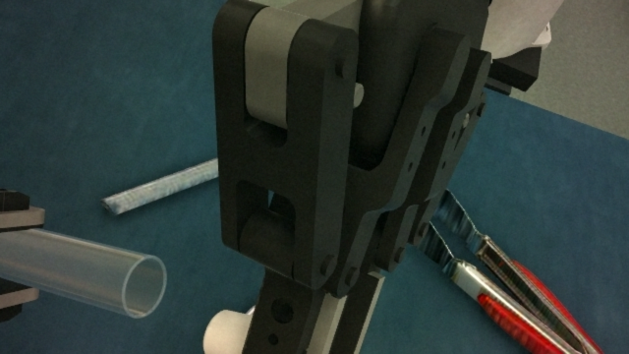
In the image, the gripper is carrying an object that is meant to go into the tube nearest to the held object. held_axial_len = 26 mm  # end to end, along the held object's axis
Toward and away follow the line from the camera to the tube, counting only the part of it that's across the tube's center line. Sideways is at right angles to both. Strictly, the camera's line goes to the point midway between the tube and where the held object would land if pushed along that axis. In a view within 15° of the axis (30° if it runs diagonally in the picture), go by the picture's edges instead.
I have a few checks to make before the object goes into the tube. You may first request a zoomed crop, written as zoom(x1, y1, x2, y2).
zoom(100, 134, 320, 354)
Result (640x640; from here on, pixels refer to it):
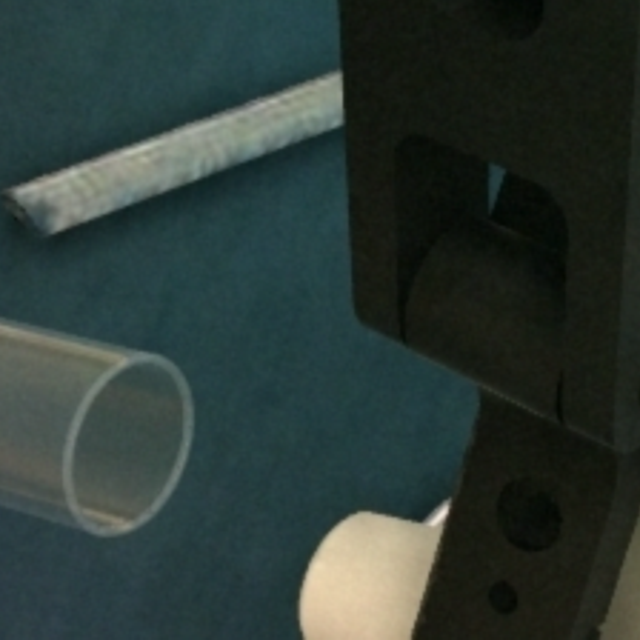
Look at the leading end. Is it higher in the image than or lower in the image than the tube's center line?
Lower
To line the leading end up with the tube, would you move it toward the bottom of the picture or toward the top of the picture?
Up
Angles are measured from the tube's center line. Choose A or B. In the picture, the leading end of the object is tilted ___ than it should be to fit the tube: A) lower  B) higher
B
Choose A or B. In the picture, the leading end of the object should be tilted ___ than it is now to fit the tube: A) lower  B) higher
A
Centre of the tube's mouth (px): (134, 445)
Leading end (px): (339, 579)
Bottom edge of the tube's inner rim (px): (106, 526)
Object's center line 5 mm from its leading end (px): (378, 594)
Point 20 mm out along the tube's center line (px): (275, 483)
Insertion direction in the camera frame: [-0.89, -0.13, 0.44]
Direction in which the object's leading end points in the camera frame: [-0.88, -0.20, 0.43]
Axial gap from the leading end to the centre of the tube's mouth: 29.8 mm
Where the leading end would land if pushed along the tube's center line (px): (125, 516)
